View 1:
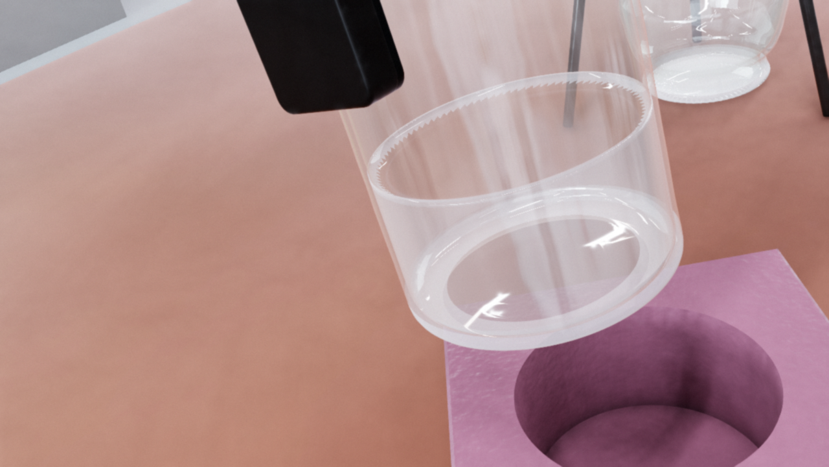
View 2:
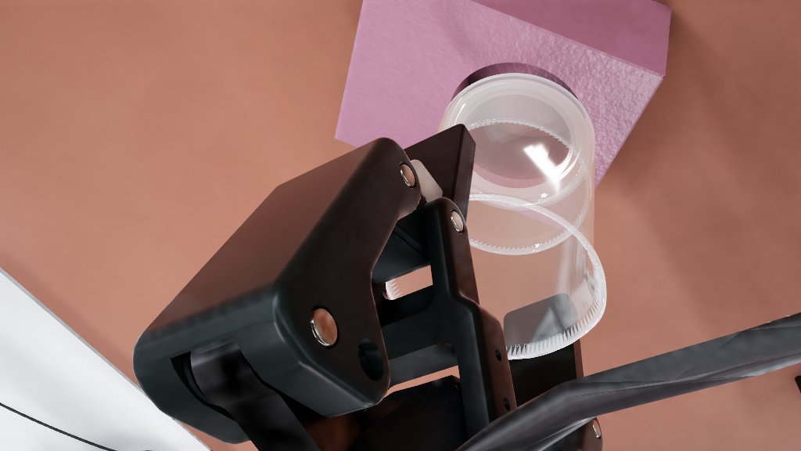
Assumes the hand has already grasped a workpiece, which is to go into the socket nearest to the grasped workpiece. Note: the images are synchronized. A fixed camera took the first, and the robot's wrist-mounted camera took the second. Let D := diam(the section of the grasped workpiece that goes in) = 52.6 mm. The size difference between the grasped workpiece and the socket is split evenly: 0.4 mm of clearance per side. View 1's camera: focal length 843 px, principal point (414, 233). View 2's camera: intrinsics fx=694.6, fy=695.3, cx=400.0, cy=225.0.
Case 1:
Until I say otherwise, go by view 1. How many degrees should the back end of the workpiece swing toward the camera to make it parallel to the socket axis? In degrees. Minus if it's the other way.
4
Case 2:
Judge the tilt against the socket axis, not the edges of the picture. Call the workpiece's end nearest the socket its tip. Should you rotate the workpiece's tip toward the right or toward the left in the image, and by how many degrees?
Toward the left, 5°
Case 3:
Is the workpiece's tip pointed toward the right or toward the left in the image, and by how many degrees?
Toward the right, 5°
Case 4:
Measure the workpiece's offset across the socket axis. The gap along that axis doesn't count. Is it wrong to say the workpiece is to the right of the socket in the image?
Yes
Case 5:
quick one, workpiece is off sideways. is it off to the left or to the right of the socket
to the left
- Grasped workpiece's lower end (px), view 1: (542, 271)
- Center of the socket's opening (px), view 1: (642, 385)
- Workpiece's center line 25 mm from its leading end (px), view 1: (511, 154)
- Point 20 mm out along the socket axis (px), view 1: (635, 309)
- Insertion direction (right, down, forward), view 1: [0.21, 0.84, 0.50]
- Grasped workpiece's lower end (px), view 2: (515, 140)
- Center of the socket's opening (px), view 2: (515, 124)
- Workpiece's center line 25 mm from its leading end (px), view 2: (507, 183)
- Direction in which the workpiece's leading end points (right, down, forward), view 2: [0.22, -0.62, 0.75]
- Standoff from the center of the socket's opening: 32 mm
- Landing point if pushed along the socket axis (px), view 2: (532, 91)
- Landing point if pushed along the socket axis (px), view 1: (563, 396)
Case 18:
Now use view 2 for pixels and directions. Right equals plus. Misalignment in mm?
2 mm
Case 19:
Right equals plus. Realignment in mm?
-2 mm
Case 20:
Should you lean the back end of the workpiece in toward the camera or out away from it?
away
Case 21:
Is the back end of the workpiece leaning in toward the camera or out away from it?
toward
